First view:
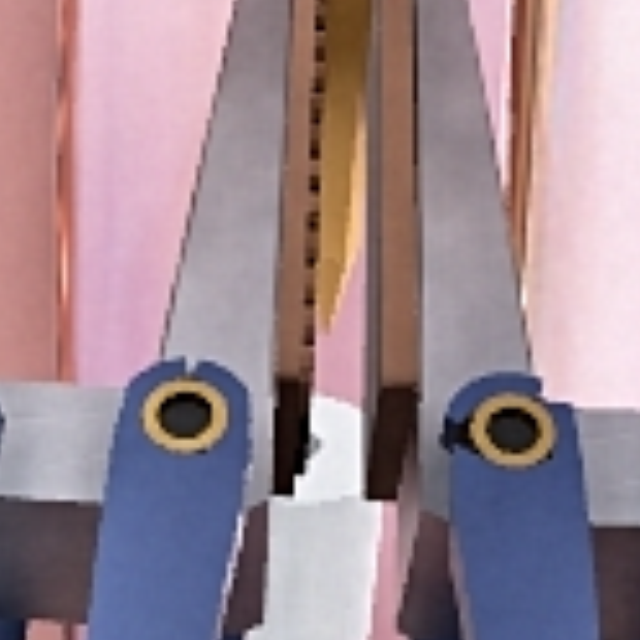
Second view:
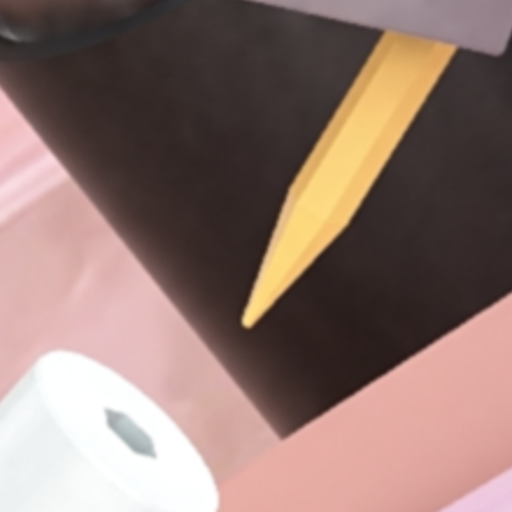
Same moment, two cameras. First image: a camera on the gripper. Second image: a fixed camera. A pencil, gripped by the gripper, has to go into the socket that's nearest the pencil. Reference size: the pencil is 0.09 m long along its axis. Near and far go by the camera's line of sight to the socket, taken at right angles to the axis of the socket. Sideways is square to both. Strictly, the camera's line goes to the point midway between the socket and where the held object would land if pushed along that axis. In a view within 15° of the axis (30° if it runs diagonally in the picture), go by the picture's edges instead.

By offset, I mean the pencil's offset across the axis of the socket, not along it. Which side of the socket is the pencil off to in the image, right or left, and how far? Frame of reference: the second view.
Right, 1.0 mm
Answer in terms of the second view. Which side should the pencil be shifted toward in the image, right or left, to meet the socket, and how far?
Left, 1.0 mm
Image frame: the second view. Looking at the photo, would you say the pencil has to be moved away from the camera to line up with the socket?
Yes
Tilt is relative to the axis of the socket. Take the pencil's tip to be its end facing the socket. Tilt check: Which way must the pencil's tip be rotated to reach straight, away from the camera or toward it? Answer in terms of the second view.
The tip must be rotated 5° toward the camera.
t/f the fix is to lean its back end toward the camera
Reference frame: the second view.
false
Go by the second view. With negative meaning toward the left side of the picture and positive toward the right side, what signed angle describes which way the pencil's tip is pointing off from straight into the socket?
+11°
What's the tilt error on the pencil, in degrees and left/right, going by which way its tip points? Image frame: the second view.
11° right
